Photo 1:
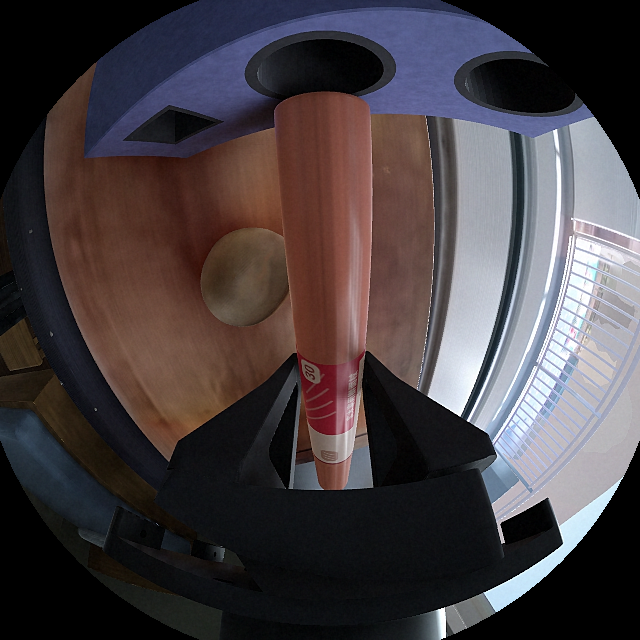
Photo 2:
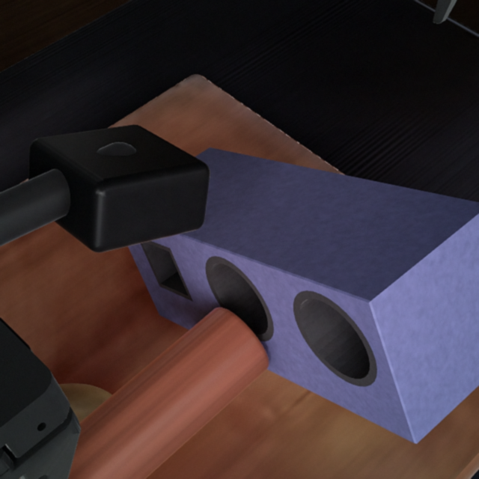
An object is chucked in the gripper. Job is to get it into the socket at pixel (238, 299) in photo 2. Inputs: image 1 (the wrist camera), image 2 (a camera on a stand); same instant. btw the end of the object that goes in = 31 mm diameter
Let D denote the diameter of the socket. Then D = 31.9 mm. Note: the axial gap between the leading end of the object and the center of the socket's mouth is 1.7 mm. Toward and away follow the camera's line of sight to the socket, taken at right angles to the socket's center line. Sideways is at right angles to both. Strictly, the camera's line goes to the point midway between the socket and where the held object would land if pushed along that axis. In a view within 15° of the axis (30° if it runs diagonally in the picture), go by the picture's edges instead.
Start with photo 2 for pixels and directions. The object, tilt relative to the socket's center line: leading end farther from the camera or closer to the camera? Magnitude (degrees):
Closer, 5.4 degrees
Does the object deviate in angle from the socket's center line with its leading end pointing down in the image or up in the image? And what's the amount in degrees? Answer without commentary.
Up, 3.6 degrees
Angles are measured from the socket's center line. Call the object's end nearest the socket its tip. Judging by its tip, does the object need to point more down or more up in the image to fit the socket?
down
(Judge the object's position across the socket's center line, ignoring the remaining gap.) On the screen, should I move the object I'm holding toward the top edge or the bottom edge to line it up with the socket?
top
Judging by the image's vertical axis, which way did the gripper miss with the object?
Down
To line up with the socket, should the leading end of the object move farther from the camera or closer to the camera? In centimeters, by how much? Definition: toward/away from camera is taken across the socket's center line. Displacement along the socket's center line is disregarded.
Closer, 1.5 cm
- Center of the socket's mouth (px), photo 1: x=320, y=73
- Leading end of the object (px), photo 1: x=321, y=105
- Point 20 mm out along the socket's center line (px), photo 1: x=325, y=136
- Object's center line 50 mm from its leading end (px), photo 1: x=327, y=242
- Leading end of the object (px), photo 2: x=243, y=336
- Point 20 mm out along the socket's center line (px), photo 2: x=198, y=329
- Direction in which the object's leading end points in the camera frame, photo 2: [0.73, -0.60, 0.34]
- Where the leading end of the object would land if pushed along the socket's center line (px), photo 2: x=246, y=334
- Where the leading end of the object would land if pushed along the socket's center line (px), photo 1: x=321, y=101
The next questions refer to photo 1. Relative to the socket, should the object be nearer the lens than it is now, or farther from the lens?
Nearer
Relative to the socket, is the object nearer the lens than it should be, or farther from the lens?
Farther
